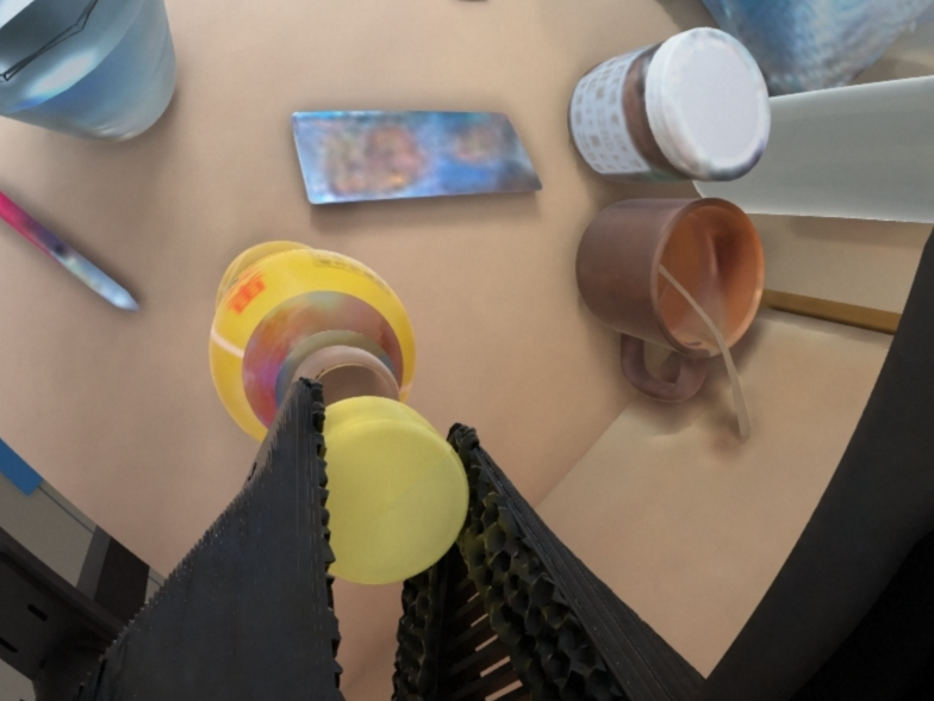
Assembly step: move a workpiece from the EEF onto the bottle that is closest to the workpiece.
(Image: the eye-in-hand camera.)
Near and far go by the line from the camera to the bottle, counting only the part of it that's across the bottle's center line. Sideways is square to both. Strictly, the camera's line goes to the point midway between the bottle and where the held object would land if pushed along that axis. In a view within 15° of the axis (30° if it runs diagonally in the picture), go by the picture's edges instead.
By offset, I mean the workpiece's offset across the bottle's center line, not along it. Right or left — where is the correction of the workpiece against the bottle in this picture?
Right

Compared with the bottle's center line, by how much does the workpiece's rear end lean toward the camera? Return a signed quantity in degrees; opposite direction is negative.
5

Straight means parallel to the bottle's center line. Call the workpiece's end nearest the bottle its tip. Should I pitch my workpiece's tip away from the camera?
No.

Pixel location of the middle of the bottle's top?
(349, 409)

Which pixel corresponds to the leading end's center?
(365, 475)

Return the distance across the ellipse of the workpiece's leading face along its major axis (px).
163 px

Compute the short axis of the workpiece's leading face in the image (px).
151 px

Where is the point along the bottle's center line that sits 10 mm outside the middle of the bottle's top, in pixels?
(358, 422)

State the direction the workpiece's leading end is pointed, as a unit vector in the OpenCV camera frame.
[-0.24, -0.02, 0.97]

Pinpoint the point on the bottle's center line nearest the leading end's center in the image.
(387, 464)

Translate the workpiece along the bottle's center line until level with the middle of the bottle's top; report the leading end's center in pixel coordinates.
(332, 417)
